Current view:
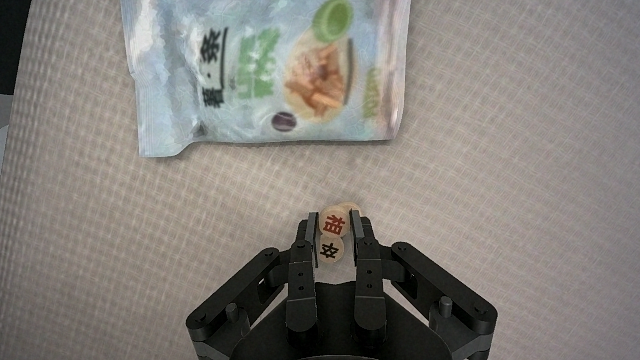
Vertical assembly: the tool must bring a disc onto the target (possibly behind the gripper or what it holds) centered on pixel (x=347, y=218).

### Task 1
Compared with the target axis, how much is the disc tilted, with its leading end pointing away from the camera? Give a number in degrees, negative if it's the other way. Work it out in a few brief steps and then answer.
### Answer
If it were straight, the disc would be seen about 19° from end-on
It's seen about 22° from end-on
Its rear end leans 22 - 19 = 3° further from the camera, so its leading end points nearer to the camera
Answer: -3

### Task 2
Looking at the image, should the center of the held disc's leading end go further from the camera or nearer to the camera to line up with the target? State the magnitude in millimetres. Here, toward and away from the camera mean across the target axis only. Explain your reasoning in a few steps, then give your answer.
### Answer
Leading end at (334, 218), target at (347, 218)
Gap along the axis ≈ 10.0 mm
Pushed straight on, it lands at (334, 214)
Its miss has a component of 5.8 px nearer to the camera
Scale that way ≈ 1.19 px/mm
Offset = 5.8 / 1.19 = 4.9 mm
Answer: 4.9 mm further
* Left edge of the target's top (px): (333, 220)
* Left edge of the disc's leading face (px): (319, 220)
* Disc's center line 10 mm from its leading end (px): (334, 223)
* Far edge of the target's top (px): (349, 232)
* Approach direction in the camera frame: [0.03, -0.20, 0.98]
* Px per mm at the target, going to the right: 1.3
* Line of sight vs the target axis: 20°
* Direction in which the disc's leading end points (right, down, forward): [0.05, -0.25, 0.97]
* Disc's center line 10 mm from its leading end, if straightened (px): (334, 223)
